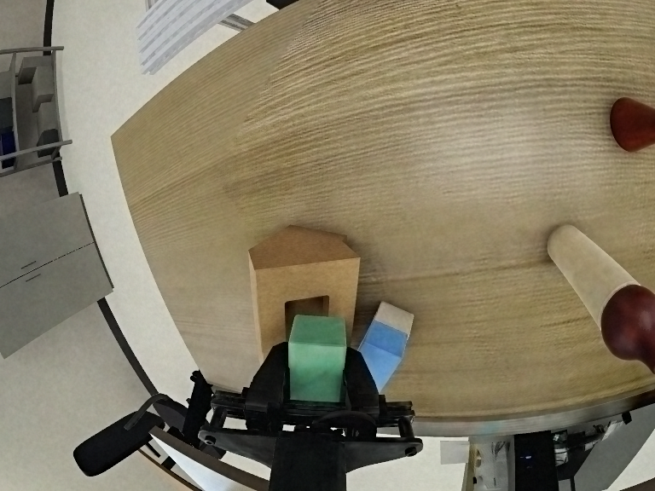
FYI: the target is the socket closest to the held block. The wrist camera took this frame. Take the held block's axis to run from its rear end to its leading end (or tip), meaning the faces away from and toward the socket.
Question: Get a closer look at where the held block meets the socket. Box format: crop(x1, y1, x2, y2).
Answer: crop(260, 240, 430, 410)
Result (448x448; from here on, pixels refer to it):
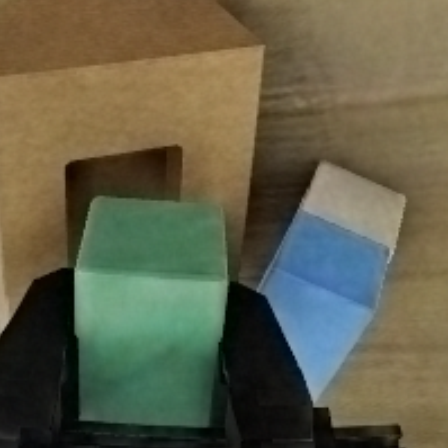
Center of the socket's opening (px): (124, 248)
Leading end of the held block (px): (152, 302)
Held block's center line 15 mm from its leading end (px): (148, 342)
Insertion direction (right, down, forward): [-0.36, -0.36, 0.86]
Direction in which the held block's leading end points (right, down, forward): [0.02, -0.28, 0.96]
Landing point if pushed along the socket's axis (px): (124, 247)
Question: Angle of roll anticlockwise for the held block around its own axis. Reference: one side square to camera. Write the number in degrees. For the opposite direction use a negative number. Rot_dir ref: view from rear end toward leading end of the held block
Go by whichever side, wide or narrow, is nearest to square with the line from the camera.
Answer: 0.9
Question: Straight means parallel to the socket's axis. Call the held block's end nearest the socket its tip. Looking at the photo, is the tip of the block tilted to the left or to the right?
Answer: To the right.
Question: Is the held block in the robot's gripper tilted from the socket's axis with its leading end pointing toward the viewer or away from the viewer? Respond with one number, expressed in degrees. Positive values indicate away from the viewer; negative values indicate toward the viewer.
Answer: 13.7
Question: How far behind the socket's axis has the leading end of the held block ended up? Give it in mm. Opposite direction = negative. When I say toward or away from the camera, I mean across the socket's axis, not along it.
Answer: -0.1
